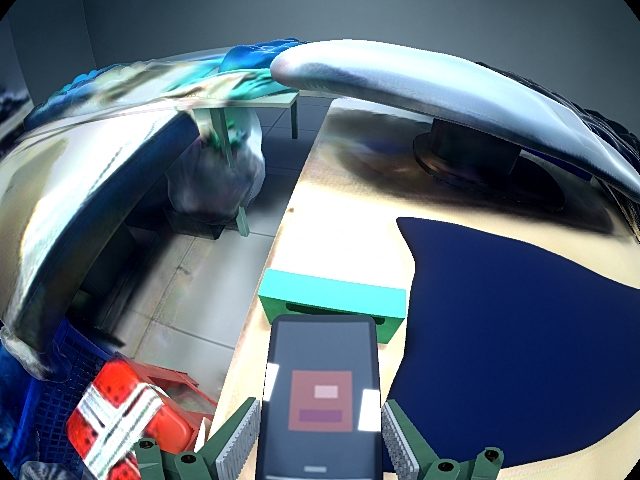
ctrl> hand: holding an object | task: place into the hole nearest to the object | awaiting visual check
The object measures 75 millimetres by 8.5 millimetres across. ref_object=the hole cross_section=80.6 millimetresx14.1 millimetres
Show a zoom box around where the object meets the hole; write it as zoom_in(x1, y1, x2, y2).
zoom_in(220, 190, 510, 480)
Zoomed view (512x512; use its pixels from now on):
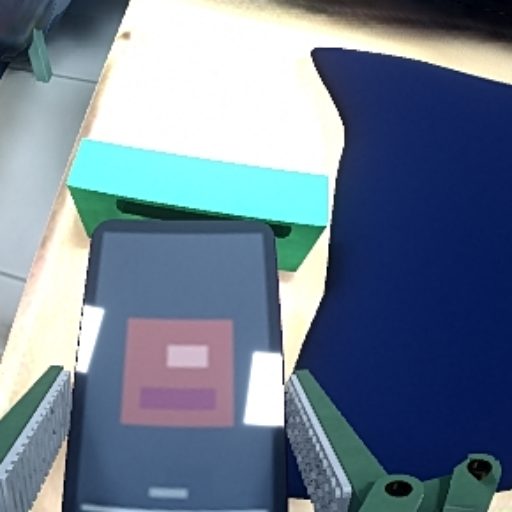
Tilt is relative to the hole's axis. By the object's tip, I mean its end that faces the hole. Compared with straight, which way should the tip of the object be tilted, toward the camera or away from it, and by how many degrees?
Toward the camera, 3°
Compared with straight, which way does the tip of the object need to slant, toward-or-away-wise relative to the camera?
Toward the camera
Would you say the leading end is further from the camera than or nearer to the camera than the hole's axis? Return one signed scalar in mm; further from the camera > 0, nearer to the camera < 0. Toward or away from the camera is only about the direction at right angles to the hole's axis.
-15
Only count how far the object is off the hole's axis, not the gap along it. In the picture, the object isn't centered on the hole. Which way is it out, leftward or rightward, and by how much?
Leftward, 8 mm
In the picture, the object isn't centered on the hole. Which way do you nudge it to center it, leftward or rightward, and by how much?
Rightward, 8 mm
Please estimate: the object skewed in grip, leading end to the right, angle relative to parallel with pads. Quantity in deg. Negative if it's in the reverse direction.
0
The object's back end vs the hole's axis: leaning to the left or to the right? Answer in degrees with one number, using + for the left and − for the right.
-9
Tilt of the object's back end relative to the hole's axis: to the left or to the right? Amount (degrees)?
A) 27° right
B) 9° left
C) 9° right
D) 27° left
C
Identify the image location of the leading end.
(183, 222)
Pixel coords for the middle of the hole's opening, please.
(202, 220)
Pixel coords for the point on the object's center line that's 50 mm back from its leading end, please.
(180, 339)
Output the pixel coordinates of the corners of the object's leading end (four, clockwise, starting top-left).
(102, 216), (264, 216), (262, 225), (105, 224)
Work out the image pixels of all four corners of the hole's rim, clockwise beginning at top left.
(114, 198), (293, 226), (287, 238), (117, 211)
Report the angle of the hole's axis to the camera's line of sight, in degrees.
65°
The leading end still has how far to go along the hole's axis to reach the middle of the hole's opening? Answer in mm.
9 mm
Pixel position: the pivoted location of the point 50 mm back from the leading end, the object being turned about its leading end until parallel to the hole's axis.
(159, 338)
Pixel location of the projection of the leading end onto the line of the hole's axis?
(199, 238)
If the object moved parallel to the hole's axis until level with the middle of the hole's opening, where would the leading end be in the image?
(187, 203)
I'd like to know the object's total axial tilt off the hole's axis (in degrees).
9°
